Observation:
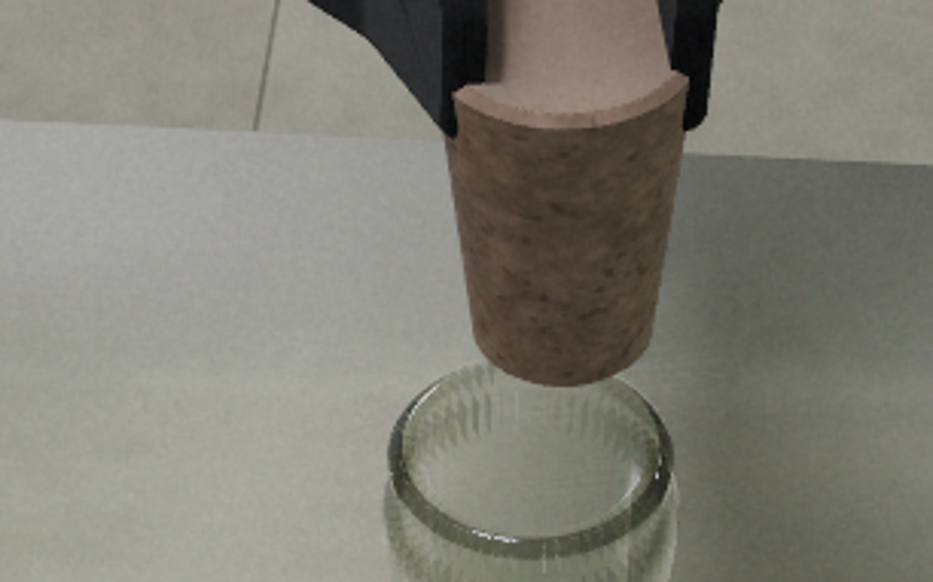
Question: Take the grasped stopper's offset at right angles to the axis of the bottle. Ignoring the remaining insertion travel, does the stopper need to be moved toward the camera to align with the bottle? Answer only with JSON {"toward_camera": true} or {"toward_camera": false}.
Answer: {"toward_camera": true}
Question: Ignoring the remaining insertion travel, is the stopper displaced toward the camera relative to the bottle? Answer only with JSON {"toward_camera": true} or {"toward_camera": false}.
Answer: {"toward_camera": false}
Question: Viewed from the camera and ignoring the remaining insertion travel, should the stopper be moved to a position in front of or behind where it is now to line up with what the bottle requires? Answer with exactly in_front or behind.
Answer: in_front
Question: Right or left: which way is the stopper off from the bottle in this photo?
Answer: It's off to the right.
